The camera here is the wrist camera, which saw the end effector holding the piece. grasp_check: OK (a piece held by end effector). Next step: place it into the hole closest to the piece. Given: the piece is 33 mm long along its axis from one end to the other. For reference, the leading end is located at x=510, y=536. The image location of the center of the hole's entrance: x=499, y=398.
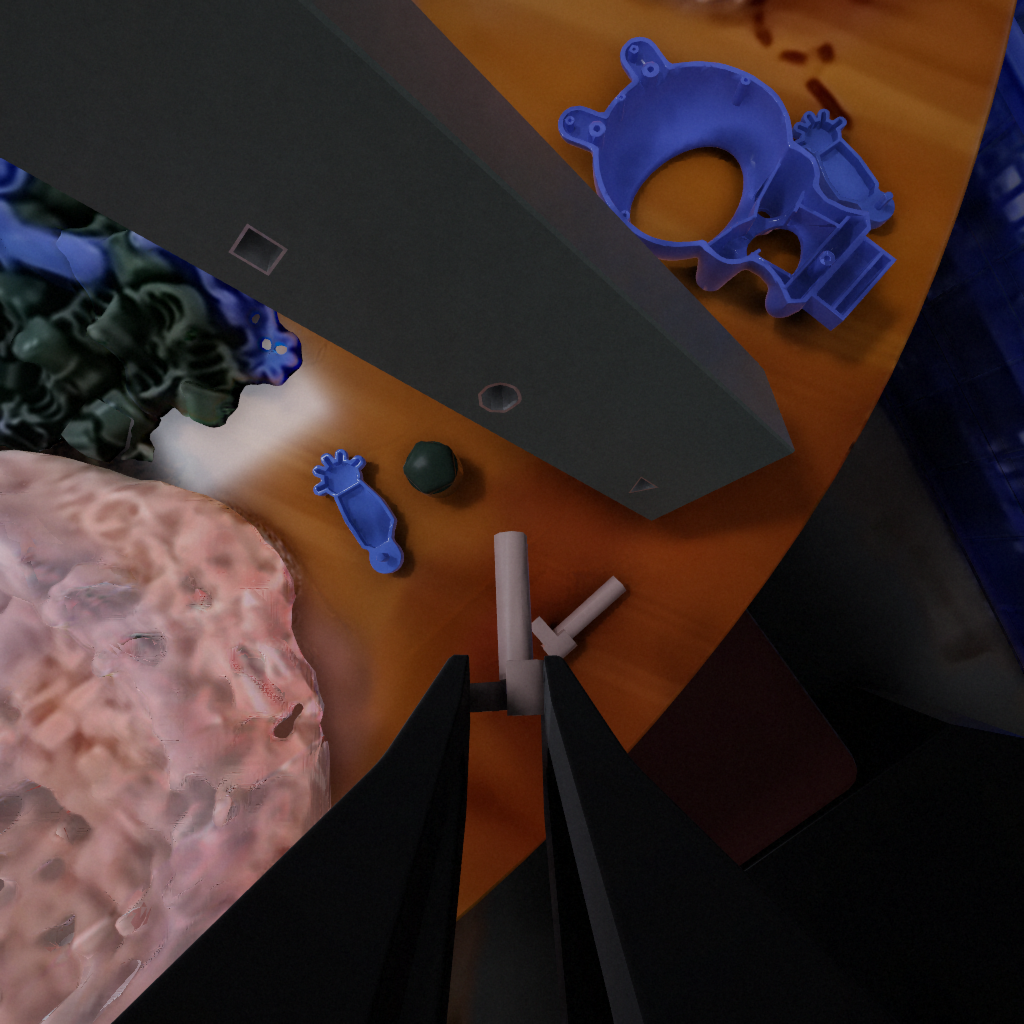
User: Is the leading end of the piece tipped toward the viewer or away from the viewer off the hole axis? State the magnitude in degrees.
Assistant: Toward, 12°

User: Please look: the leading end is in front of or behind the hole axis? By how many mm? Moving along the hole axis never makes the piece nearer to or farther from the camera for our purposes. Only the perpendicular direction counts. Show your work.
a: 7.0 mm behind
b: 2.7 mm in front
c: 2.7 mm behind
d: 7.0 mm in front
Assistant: Leading end at x=510, y=536, hole at x=499, y=398
Gap along the axis ≈ 32.5 mm
Pushed straight in, it lands at x=500, y=406
Its miss has a component of 8.3 px away from the viewer
Scale that way ≈ 3.11 px/mm
Offset = 8.3 / 3.11 = 2.7 mm
=> c

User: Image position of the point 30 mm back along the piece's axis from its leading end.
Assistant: x=517, y=700

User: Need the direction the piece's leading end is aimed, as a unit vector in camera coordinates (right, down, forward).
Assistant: [-0.04, -0.94, 0.33]
